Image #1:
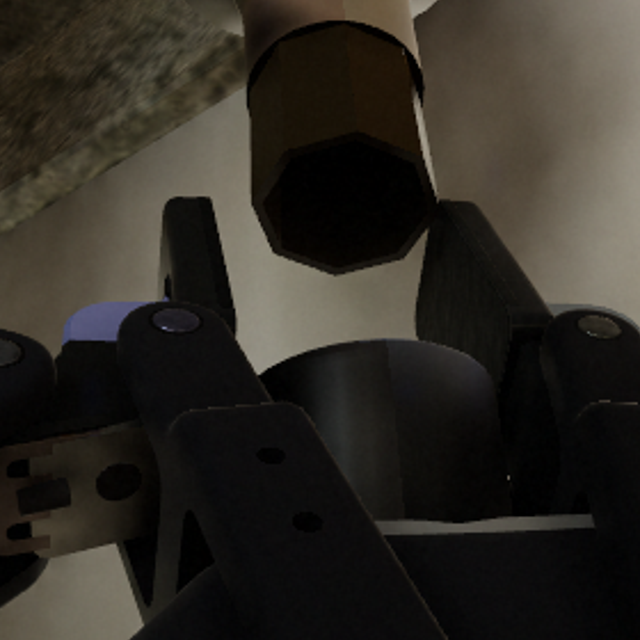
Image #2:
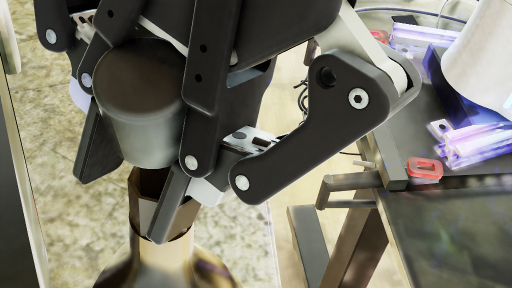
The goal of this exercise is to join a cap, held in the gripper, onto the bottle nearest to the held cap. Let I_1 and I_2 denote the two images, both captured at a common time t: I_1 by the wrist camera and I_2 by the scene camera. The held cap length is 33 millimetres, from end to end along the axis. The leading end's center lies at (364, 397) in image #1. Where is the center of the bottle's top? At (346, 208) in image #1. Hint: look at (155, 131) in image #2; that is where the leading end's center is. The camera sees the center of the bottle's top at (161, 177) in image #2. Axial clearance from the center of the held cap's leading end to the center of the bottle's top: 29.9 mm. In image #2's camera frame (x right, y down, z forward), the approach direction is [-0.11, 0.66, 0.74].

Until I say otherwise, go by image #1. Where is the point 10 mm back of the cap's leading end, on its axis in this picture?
(371, 474)
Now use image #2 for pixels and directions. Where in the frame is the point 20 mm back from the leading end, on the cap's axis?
(148, 98)
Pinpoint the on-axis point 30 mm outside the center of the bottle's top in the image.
(161, 124)
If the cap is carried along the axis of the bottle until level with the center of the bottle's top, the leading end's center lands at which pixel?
(156, 184)
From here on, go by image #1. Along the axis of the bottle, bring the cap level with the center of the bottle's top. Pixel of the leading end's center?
(349, 228)
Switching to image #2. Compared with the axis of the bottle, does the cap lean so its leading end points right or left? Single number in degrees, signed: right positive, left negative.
6
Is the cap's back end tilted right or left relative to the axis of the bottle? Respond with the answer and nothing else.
Left
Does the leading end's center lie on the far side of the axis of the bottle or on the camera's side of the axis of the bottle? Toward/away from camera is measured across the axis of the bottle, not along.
Camera's side
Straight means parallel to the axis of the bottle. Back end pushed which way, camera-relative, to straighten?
Away from the camera.
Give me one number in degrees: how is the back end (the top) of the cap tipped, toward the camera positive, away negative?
+12°
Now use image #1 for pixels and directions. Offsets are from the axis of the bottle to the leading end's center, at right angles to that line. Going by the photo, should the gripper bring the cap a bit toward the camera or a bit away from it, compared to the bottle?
A bit toward the camera, 4 mm.
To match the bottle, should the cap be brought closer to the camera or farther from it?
Closer
